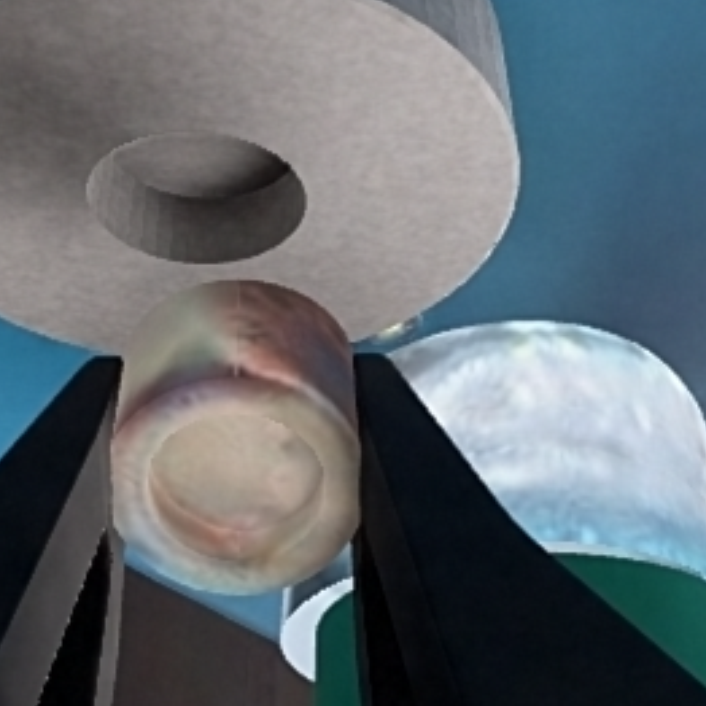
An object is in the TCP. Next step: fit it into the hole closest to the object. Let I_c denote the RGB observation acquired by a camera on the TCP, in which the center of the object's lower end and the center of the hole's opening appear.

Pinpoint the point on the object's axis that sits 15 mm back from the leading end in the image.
[234, 488]
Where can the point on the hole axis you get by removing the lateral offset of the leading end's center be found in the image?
[184, 371]
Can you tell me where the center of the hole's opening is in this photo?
[196, 202]
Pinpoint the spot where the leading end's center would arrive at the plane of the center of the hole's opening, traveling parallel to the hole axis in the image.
[245, 206]
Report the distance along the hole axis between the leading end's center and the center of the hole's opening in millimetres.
19.8 mm
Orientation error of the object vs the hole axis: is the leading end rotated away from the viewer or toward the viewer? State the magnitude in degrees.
Away, 23.3°
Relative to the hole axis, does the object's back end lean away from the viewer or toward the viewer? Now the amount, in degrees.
Toward, 23.3°
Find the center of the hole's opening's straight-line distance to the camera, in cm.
13.0 cm
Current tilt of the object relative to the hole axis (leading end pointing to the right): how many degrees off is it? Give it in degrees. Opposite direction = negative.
0.8
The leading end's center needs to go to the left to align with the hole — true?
Yes
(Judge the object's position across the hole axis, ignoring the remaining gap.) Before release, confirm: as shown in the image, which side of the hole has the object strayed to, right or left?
Right
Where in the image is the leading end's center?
[239, 375]
